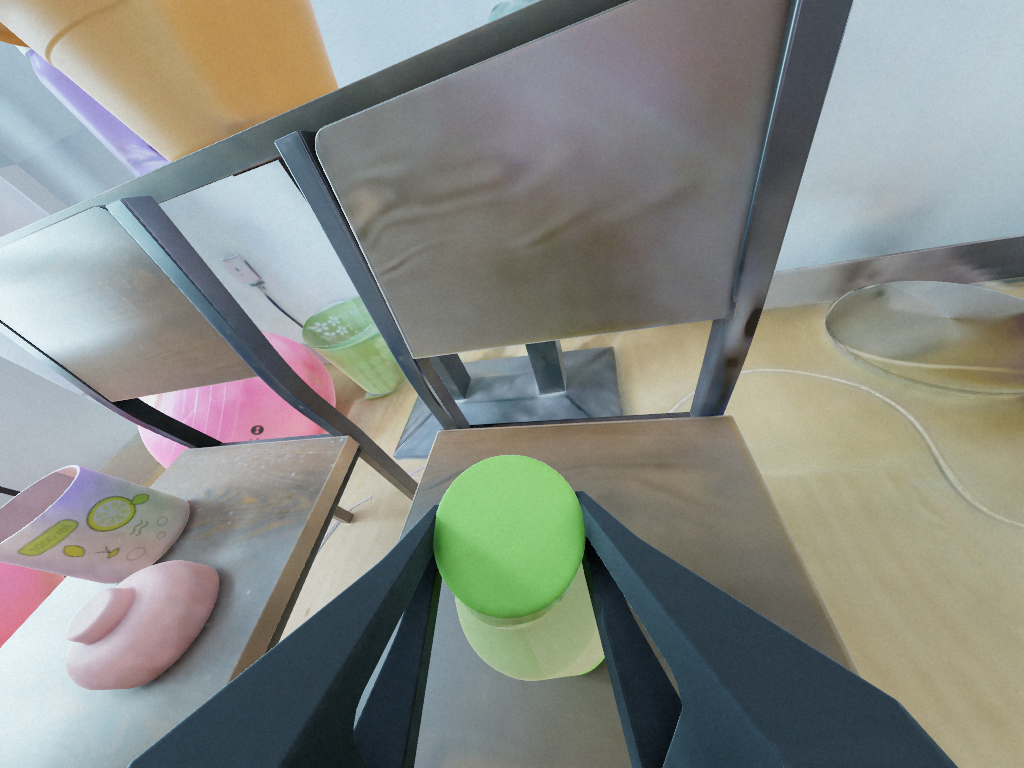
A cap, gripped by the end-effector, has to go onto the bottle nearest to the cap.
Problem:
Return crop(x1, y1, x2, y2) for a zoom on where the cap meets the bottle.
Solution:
crop(410, 430, 690, 710)
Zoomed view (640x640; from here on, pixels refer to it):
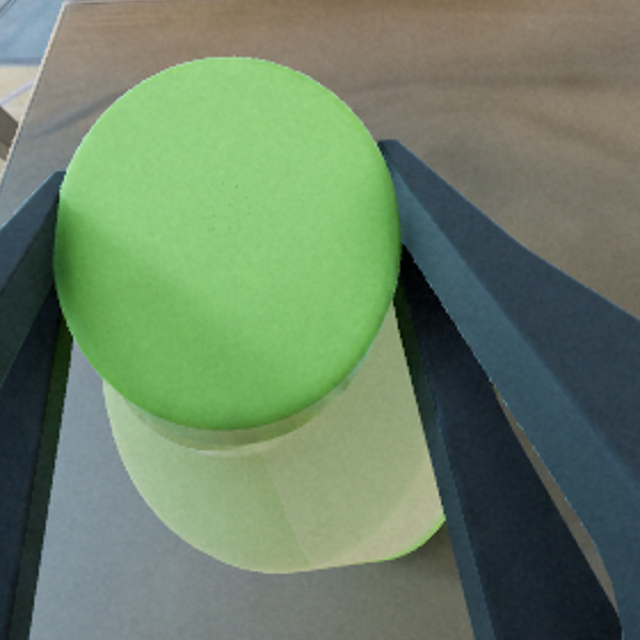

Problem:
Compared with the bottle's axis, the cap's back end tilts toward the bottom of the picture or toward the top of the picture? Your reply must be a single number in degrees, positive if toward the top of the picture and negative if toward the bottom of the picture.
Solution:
0

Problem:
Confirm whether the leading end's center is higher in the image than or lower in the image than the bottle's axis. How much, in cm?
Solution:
0.35 cm higher

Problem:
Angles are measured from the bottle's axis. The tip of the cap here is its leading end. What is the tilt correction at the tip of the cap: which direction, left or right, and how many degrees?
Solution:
Right, 12°

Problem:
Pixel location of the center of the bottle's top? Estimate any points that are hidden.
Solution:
(215, 290)

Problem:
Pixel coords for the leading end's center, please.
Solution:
(232, 255)

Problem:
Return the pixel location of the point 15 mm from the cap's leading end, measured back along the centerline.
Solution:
(227, 225)

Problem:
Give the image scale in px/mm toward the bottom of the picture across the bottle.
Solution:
6.8

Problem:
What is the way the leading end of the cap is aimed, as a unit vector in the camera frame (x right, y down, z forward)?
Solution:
[0.05, 0.68, 0.73]

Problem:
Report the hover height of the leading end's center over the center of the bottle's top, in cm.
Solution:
0.62

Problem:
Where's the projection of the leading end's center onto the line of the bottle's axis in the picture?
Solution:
(205, 281)

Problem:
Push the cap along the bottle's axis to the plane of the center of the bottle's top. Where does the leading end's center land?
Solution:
(242, 265)

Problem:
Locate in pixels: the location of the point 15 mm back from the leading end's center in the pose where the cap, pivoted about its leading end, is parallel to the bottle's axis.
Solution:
(205, 226)
